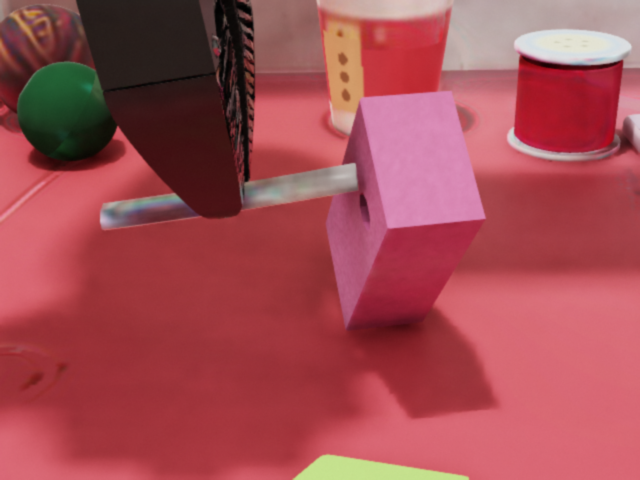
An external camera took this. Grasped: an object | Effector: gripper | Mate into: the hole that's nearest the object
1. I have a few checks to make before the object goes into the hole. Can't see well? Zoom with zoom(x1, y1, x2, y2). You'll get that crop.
zoom(230, 80, 390, 240)
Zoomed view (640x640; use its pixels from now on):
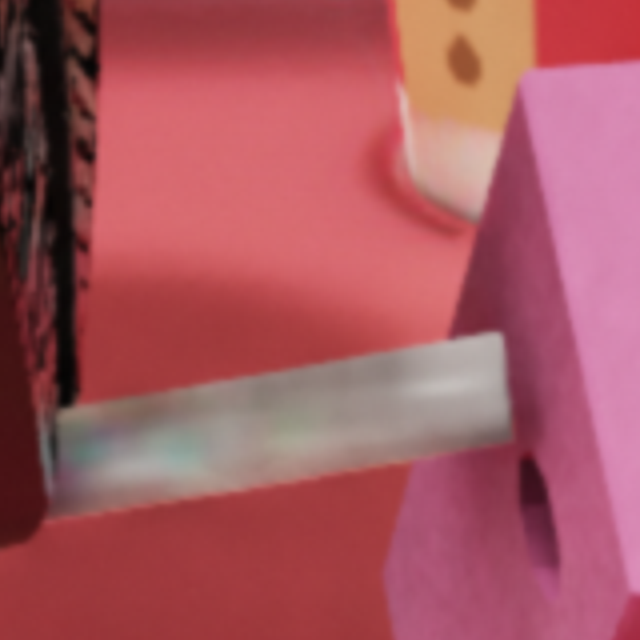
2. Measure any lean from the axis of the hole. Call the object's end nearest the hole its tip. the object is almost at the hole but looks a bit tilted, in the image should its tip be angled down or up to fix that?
its tip should be angled down.
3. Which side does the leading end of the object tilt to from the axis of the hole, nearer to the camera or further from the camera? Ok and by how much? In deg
Nearer, 18°
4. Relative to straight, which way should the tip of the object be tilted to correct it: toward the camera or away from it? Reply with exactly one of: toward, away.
away
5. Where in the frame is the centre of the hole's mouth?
(539, 526)
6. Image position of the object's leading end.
(508, 386)
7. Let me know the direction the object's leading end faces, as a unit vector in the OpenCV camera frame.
[0.98, -0.15, -0.14]
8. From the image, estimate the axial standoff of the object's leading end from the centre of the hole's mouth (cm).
0.15 cm
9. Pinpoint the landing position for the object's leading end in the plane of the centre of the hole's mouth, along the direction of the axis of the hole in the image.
(530, 384)
